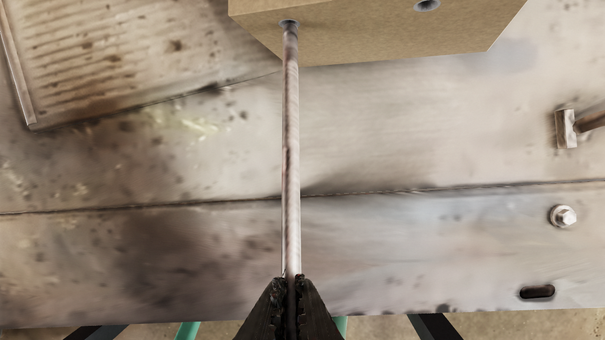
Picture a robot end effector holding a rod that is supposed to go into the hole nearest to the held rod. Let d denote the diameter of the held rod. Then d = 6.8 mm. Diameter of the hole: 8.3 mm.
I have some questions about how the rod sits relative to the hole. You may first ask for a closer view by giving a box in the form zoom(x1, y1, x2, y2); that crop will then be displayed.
zoom(240, 0, 340, 100)
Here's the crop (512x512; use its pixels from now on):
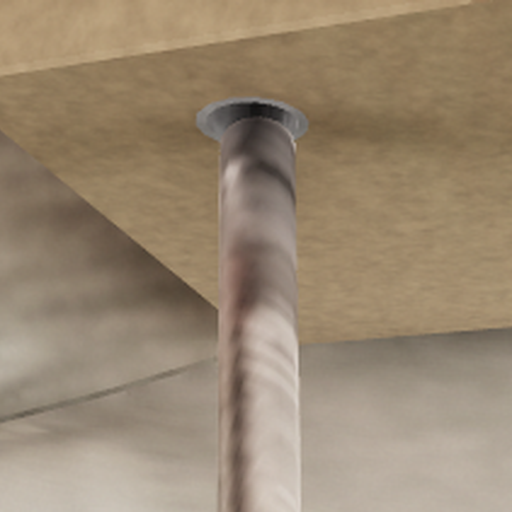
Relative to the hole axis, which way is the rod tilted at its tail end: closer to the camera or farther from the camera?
Closer
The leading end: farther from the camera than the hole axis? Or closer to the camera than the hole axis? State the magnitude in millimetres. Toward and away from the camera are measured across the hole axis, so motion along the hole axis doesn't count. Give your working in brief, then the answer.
Leading end at (257, 147), hole at (252, 123)
Gap along the axis ≈ 2.3 mm
Pushed straight in, it lands at (257, 121)
Its miss has a component of 2.2 px closer to the camera
Scale that way ≈ 5.0 px/mm
Offset = 2.2 / 5.0 = 0.4 mm
Answer: Closer, 0.4 mm
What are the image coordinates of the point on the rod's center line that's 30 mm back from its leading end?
(258, 425)
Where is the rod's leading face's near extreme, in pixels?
(257, 116)
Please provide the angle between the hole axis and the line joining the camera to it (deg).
66°
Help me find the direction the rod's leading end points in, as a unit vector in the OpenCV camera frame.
[-0.02, -0.93, 0.35]
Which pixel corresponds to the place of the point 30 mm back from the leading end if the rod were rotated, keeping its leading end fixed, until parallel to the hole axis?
(252, 485)
